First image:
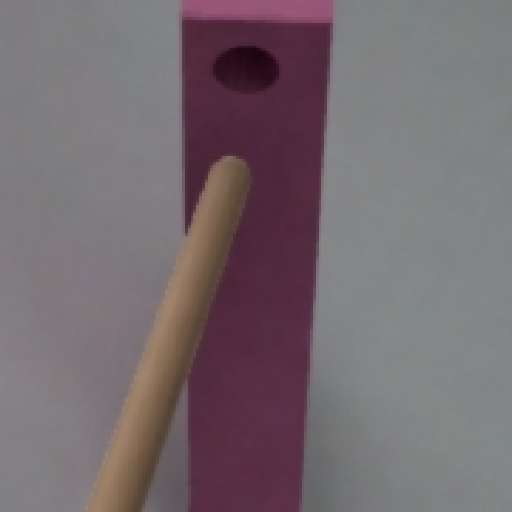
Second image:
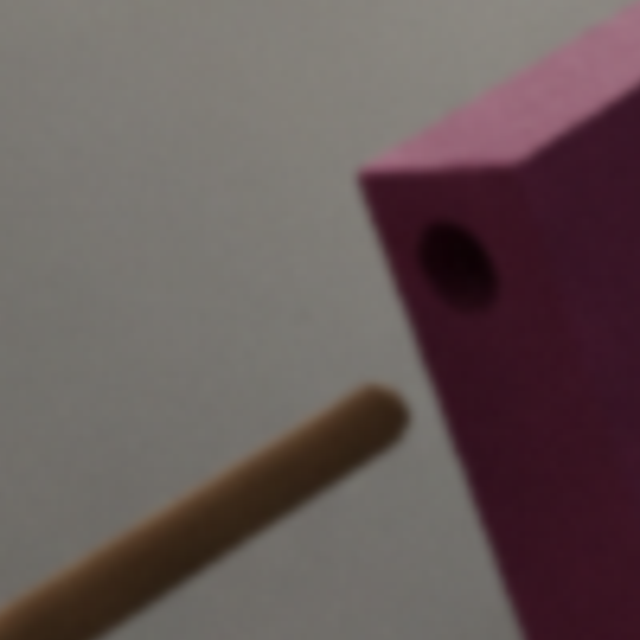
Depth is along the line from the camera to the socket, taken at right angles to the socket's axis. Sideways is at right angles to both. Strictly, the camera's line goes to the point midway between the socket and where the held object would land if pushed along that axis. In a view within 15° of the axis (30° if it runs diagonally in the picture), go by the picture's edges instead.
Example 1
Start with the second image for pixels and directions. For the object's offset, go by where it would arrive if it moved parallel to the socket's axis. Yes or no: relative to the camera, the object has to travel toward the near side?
Yes
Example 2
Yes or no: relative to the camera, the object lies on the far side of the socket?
Yes
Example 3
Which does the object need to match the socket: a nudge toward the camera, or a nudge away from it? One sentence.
It needs a nudge toward the camera.
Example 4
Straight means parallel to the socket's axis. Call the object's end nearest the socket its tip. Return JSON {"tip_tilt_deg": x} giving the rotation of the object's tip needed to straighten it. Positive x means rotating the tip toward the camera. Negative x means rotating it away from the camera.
{"tip_tilt_deg": -13}
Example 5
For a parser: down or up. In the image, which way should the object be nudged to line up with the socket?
up
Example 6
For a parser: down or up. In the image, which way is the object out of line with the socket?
down
